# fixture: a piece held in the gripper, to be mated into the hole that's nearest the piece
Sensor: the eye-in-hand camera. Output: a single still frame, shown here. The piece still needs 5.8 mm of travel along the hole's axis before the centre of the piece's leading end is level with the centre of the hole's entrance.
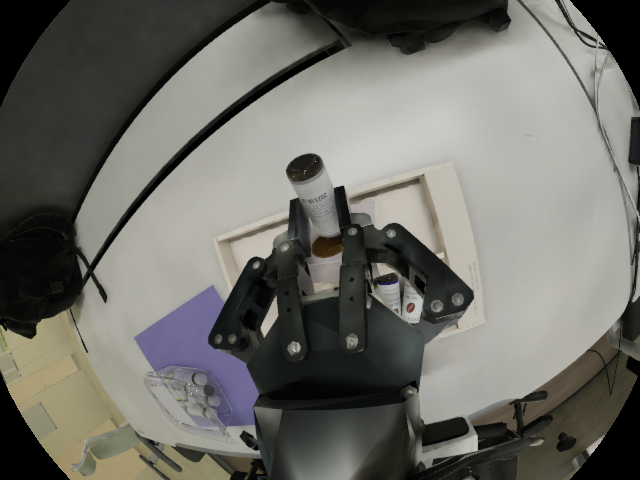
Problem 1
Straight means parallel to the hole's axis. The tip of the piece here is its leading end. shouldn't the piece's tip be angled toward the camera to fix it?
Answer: yes

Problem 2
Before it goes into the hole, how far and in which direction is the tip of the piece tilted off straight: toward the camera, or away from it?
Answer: 13° away from the camera

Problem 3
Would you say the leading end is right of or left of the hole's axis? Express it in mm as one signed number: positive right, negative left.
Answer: 6.7
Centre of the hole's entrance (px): (330, 243)
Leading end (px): (334, 232)
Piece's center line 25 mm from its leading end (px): (324, 211)
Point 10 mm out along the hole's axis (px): (325, 233)
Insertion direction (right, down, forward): [0.36, 0.72, 0.59]
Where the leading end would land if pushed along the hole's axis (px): (336, 237)
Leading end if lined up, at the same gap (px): (327, 237)
